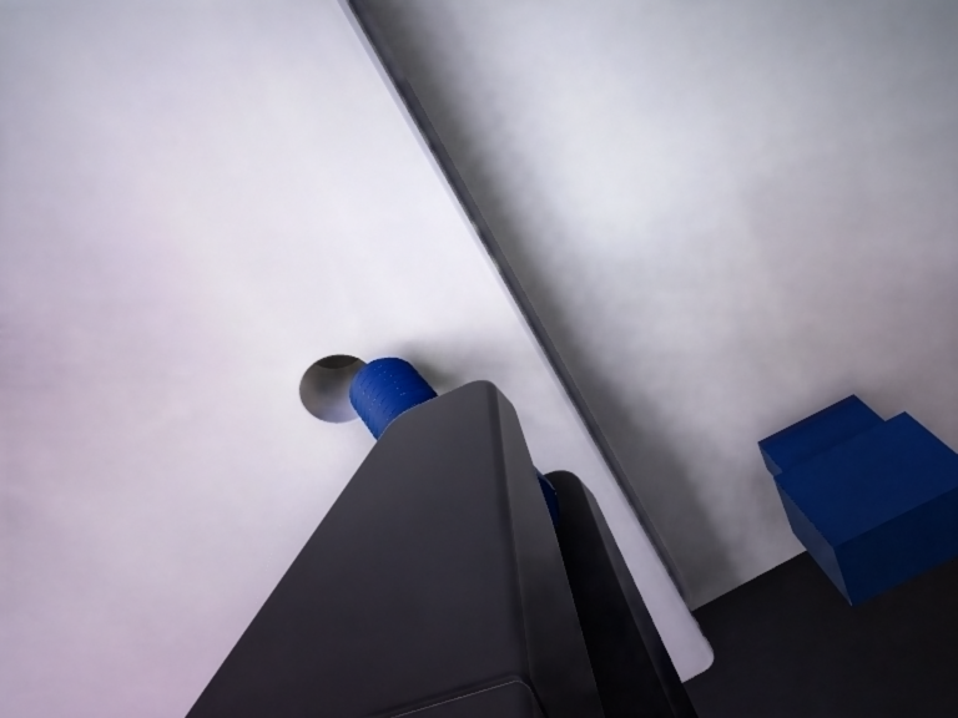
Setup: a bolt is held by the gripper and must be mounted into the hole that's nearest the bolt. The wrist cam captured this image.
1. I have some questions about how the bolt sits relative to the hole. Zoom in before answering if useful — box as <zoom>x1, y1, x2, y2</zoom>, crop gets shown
<zoom>250, 220, 500, 470</zoom>
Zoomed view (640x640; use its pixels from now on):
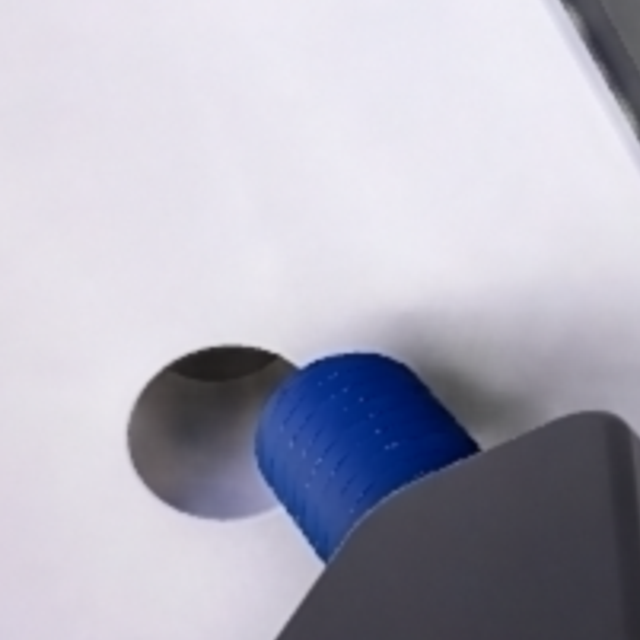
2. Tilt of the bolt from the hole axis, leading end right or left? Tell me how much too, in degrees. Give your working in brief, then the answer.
Leading end at [340, 426]
10 mm back along its center line: [428, 538]
If it were straight, that would be at [363, 545]
The difference has a component of 65.5 px right
At about 24.68 px/mm, that's 65.5 / 24.68 = 2.7 mm
Its tail end leans asin(2.7 / 10) = 16° that way, so its leading end points left
Answer: left, 16°
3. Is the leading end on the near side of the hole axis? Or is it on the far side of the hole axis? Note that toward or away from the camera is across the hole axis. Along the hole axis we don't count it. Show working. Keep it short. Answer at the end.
Leading end at [340, 426], hole at [230, 435]
Gap along the axis ≈ 3.7 mm
Pushed straight in, it lands at [332, 388]
Its miss has a component of 31.8 px to the near side
Scale that way ≈ 19.11 px/mm
Offset = 31.8 / 19.11 = 1.7 mm
Answer: near side
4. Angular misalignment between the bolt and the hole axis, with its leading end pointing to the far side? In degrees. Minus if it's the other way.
-2
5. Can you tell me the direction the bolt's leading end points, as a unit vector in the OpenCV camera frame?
[-0.45, -0.43, 0.79]
